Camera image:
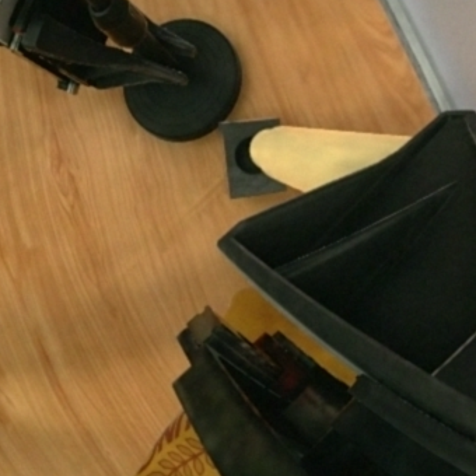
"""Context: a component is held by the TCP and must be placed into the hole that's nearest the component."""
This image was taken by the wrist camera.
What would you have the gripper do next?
Tilt the component's tail end 10.1° to the left, pivoting on its leading end. Shift the component 3 mm to the left and 8 mm toward the bottom of the picture. Then push it straight in.

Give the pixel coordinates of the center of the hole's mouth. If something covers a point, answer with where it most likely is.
(253, 155)

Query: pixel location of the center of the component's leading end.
(268, 149)

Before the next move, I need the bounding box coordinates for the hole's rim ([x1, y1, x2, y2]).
[234, 136, 272, 174]

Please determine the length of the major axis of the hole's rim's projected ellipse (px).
39 px

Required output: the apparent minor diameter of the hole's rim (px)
38 px

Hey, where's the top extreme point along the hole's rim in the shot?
(253, 136)

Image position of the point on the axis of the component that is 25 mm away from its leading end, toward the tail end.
(285, 153)

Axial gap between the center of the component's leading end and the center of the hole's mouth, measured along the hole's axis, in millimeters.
Hard to tell when looking along the axis: roughly 27 to 56 mm. A look from the side would settle it.

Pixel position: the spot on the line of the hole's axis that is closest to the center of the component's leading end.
(263, 161)

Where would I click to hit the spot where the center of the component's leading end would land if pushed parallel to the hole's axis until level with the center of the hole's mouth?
(257, 144)
